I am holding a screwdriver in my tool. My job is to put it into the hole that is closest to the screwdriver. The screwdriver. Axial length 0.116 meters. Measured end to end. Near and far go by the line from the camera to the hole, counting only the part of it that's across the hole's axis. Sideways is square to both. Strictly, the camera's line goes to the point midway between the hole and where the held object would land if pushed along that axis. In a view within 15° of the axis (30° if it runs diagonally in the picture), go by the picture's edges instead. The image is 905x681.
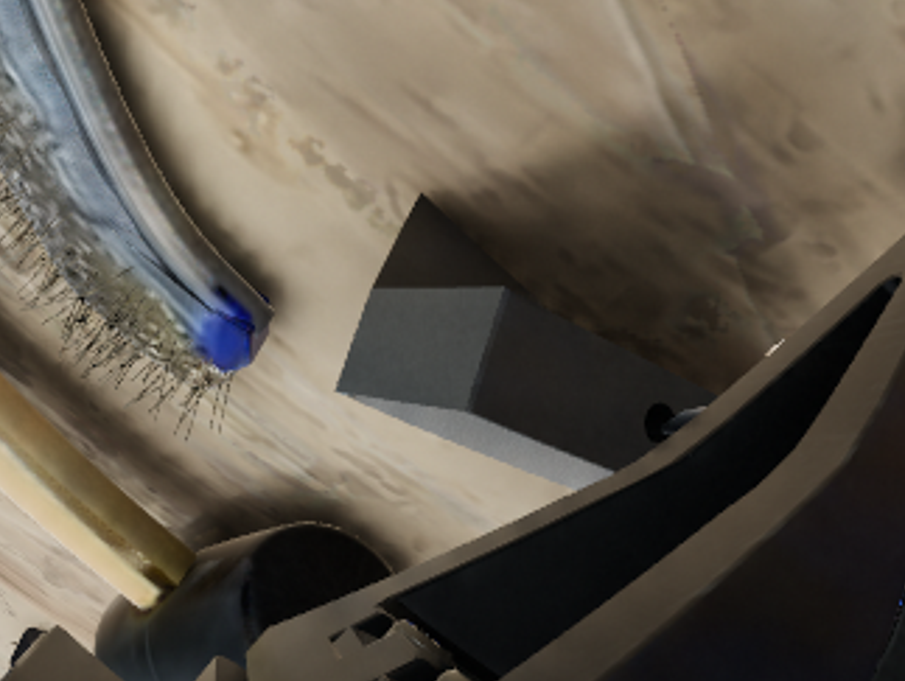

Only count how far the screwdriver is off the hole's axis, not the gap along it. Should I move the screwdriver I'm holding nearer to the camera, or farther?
I should move it farther.
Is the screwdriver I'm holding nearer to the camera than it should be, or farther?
It's nearer than it should be.
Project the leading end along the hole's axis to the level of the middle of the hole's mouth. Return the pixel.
[644, 426]
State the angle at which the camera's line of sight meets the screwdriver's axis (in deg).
25°
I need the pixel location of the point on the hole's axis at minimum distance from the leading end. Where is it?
[681, 425]
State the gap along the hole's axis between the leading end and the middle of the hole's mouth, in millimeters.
4.8 mm
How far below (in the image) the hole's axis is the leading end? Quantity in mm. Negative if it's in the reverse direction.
0.7
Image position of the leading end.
[665, 428]
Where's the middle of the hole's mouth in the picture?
[660, 424]
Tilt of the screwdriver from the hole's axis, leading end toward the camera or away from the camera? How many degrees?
Can't tell exactly from this view: probably between 17° away and 48° away. A closer look or another angle would help.
